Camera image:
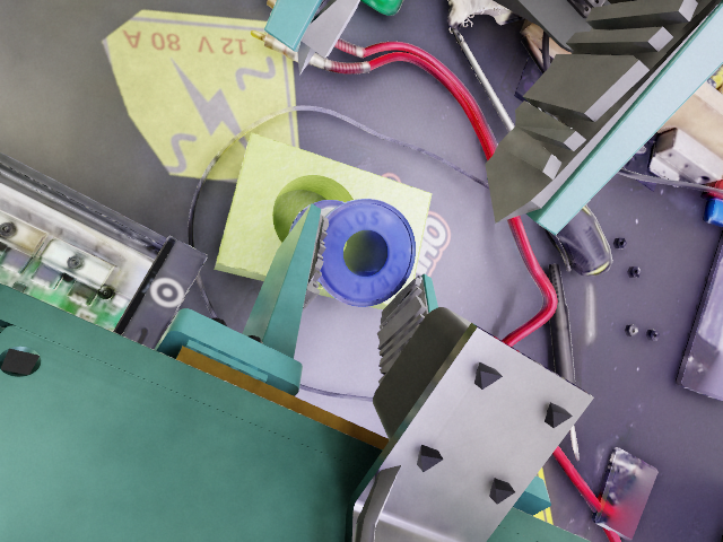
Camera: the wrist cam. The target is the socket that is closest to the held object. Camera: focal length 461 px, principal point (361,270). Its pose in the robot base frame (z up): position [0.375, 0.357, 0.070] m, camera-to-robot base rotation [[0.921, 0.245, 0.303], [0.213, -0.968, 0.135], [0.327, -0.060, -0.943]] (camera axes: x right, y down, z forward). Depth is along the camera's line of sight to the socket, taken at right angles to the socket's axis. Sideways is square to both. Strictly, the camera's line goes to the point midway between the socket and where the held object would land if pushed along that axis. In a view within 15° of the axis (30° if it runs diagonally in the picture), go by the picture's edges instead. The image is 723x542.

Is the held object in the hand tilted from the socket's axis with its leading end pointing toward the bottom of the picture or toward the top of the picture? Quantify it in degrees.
Up, 10°
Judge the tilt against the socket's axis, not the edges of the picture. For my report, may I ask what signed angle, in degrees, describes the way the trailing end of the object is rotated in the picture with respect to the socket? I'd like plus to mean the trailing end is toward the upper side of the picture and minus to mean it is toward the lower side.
-10°
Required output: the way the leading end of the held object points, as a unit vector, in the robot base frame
[-0.04, 0.21, -0.98]
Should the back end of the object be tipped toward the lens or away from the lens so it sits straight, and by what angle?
Away from the lens, 7°
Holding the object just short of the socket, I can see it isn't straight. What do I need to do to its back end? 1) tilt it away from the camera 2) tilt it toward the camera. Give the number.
1
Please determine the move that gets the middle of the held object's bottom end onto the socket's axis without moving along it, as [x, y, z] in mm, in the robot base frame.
[-6.9, 11.4, 0.0]
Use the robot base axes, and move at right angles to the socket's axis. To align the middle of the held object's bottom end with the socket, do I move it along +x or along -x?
-x
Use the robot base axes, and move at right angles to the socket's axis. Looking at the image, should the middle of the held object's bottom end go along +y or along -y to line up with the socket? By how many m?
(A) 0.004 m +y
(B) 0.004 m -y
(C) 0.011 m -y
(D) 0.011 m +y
D
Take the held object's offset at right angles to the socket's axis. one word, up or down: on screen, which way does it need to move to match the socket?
up
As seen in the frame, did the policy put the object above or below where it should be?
Below
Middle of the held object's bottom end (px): (329,241)
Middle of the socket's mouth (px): (316,217)
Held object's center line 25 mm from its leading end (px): (344,247)
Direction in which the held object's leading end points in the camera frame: [-0.31, -0.15, 0.94]
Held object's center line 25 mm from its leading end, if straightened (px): (345,234)
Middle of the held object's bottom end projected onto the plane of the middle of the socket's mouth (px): (325,243)
